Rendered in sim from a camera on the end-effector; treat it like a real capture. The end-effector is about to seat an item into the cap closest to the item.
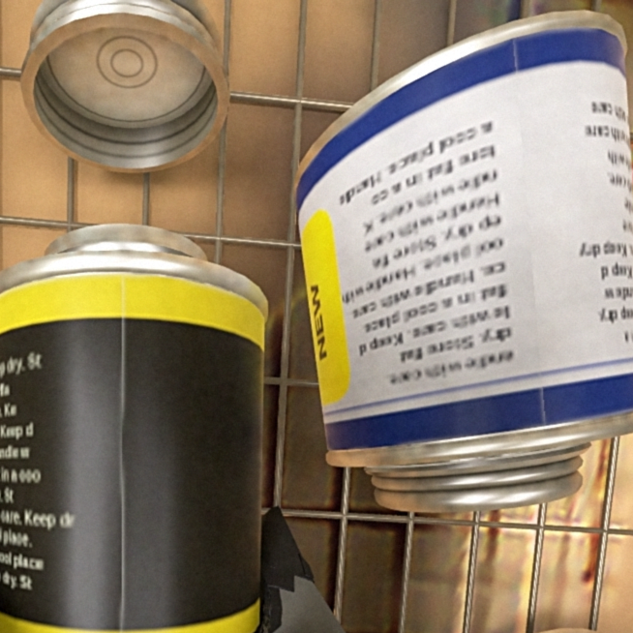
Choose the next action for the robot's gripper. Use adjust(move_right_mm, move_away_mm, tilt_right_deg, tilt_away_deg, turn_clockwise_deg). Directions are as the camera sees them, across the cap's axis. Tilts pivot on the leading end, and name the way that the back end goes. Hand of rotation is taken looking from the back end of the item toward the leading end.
adjust(-0.2, 0.1, 0, 2, 0)
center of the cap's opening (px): (126, 110)
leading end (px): (126, 267)
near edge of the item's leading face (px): (126, 223)
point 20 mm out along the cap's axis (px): (126, 198)
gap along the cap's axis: 36 mm
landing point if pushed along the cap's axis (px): (127, 110)
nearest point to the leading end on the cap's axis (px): (125, 267)
